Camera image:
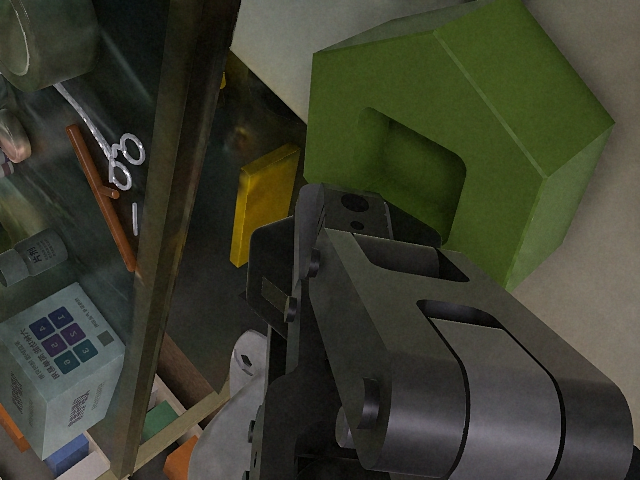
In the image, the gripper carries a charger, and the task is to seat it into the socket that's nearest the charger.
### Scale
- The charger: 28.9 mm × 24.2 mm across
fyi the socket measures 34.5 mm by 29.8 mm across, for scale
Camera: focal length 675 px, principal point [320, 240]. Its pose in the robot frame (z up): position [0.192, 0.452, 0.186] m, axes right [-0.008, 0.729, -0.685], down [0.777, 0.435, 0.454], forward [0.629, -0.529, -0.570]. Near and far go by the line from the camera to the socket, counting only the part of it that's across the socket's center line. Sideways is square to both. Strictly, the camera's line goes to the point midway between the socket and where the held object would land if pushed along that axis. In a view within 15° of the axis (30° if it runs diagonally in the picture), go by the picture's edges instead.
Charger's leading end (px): [399, 245]
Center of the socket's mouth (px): [403, 177]
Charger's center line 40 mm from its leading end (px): [284, 295]
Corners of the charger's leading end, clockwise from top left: [369, 186], [447, 233], [429, 305], [357, 256]
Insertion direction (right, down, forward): [0.68, -0.45, 0.57]
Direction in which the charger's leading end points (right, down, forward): [0.74, -0.29, 0.61]
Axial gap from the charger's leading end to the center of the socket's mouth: 6.8 mm
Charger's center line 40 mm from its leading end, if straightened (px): [294, 323]
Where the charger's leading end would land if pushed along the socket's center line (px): [414, 234]

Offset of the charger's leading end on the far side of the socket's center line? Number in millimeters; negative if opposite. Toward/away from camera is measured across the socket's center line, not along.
9.2

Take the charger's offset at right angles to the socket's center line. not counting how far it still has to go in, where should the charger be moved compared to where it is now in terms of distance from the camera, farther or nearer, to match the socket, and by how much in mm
nearer, 9.2 mm

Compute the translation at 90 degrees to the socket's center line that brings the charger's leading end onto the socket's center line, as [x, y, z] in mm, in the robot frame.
[-16.0, -5.7, 0.0]

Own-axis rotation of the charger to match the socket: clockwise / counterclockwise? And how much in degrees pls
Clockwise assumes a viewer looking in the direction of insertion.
Clockwise, 5.9°

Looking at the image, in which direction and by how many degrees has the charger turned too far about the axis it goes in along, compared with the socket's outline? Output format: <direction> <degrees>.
counterclockwise 5.9

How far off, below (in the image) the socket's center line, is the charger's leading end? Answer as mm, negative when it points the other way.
14.2

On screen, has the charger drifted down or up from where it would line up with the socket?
Down

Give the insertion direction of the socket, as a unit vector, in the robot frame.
[0.00, 0.00, -1.00]

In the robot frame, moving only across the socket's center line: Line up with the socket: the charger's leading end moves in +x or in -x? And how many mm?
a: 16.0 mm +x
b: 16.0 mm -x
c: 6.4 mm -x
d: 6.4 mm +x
b
